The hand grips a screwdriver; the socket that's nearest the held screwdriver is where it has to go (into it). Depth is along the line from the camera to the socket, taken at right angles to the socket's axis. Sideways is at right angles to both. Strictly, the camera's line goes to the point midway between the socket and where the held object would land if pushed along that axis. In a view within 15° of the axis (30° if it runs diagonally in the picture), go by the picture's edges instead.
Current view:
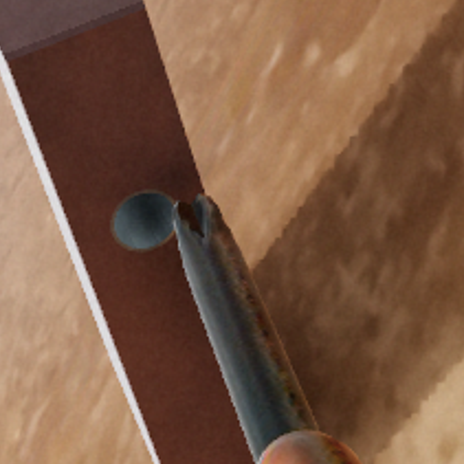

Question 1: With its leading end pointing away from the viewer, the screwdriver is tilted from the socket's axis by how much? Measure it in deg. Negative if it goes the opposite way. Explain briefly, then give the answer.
Leading end at [192, 208]
30 mm back along its center line: [272, 409]
If it were straight, that would be at [312, 423]
The difference has a component of 28.5 px toward the viewer
At about 10.68 px/mm, that's 28.5 / 10.68 = 2.7 mm
Its back end leans asin(2.7 / 30) = 5° that way, so its leading end points away from the viewer
Answer: 5
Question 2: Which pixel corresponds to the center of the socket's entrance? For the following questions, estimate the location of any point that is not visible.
[145, 220]
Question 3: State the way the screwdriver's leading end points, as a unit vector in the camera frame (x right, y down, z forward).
[-0.19, -0.47, 0.86]
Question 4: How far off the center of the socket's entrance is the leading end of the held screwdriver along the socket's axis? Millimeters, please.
2.1 mm
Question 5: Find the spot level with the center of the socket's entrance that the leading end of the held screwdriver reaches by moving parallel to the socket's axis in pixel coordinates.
[185, 196]
